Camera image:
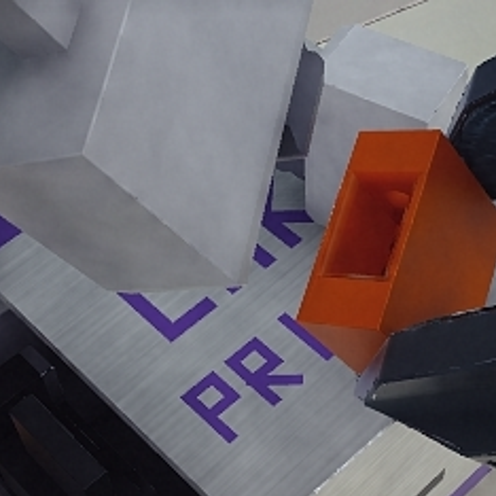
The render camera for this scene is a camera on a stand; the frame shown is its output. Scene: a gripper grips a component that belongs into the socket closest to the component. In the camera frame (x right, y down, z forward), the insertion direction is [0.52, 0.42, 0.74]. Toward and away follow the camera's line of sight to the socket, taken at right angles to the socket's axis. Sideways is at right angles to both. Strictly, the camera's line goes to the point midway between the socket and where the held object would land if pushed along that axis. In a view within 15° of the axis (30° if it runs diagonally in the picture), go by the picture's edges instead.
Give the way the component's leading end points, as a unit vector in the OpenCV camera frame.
[0.52, 0.43, 0.74]
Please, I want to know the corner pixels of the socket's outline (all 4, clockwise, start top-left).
[355, 175], [415, 175], [384, 276], [323, 272]
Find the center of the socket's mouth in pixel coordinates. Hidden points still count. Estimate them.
[369, 224]
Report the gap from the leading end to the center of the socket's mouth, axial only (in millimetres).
24 mm
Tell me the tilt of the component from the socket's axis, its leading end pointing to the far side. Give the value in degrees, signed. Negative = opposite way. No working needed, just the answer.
0
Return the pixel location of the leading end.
[299, 123]
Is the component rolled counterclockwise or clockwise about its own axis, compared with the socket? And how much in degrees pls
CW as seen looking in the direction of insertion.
Counterclockwise, 7°
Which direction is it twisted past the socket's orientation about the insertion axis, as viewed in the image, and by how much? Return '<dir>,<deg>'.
counterclockwise,7
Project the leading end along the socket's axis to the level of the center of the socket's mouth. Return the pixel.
[383, 214]
